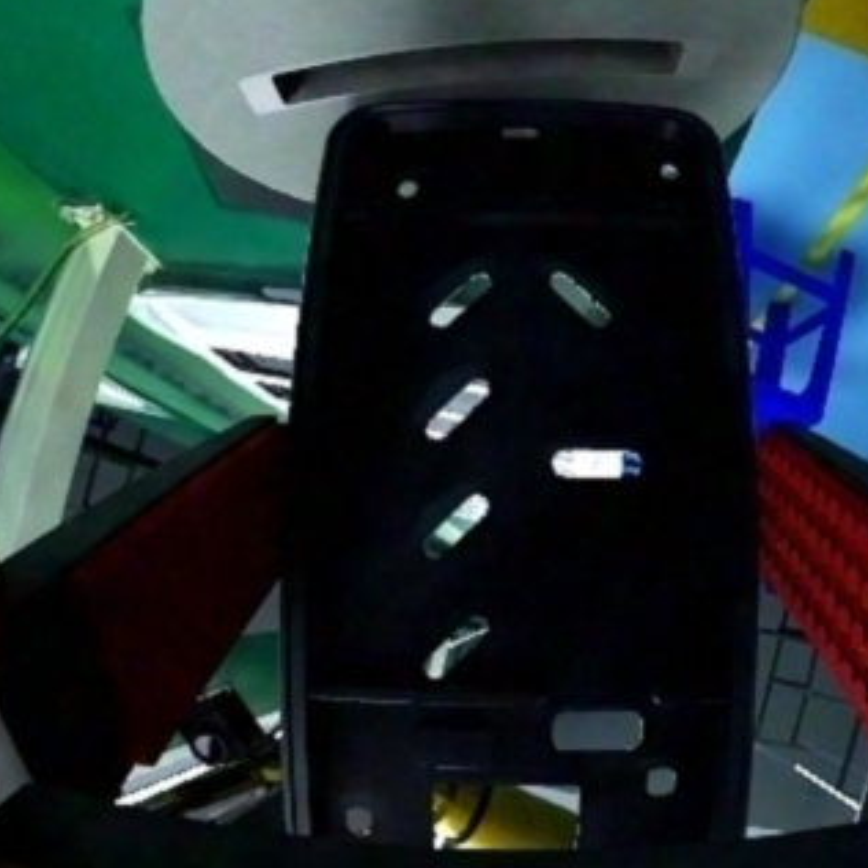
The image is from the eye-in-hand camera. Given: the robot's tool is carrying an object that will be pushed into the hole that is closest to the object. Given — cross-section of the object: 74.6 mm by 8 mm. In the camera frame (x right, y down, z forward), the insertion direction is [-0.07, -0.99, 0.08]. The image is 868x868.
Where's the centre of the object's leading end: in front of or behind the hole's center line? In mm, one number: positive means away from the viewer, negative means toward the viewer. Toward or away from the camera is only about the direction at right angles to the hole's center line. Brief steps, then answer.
Leading end at (524, 108), hole at (476, 61)
Gap along the axis ≈ 4.9 mm
Pushed straight in, it lands at (522, 91)
Its miss has a component of 34.0 px away from the viewer
Scale that way ≈ 3.39 px/mm
Offset = 34.0 / 3.39 = 10.0 mm
Answer: 10.0

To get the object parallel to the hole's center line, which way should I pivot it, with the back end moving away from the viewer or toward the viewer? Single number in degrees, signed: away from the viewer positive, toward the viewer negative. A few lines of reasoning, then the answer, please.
If it were straight, the object would be seen about 49° from end-on
It's seen about 48° from end-on
Its back end leans 49 - 48 = 1° toward the viewer, so its leading end points away from the viewer
Answer: 1

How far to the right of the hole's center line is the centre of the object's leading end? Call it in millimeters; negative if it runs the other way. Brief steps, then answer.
Leading end at (524, 108), hole at (476, 61)
Gap along the axis ≈ 4.9 mm
Pushed straight in, it lands at (522, 91)
Its miss has a component of 42.7 px to the right
Scale that way ≈ 5.28 px/mm
Offset = 42.7 / 5.28 = 8.1 mm
Answer: 8.1
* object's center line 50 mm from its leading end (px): (522, 339)
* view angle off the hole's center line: 44 deg
